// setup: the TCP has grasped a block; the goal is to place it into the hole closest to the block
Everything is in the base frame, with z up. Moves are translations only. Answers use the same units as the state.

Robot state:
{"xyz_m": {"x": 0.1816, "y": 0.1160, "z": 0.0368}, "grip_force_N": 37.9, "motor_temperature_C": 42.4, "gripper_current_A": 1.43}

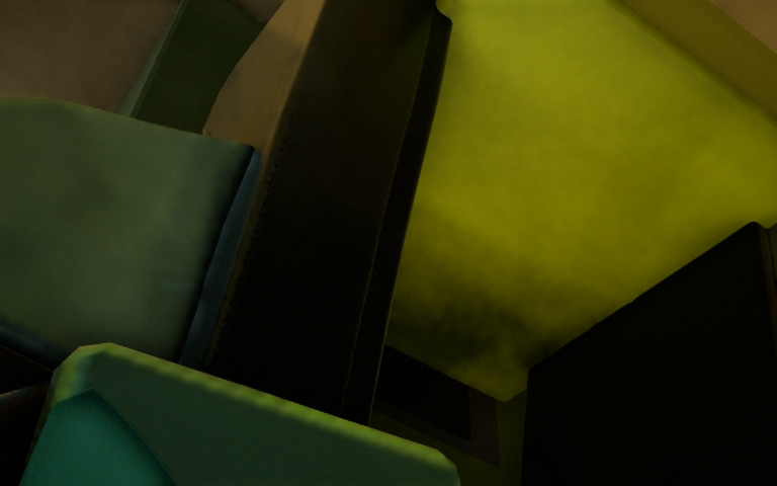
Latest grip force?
37.9 N
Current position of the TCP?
{"x": 0.1816, "y": 0.1160, "z": 0.0368}
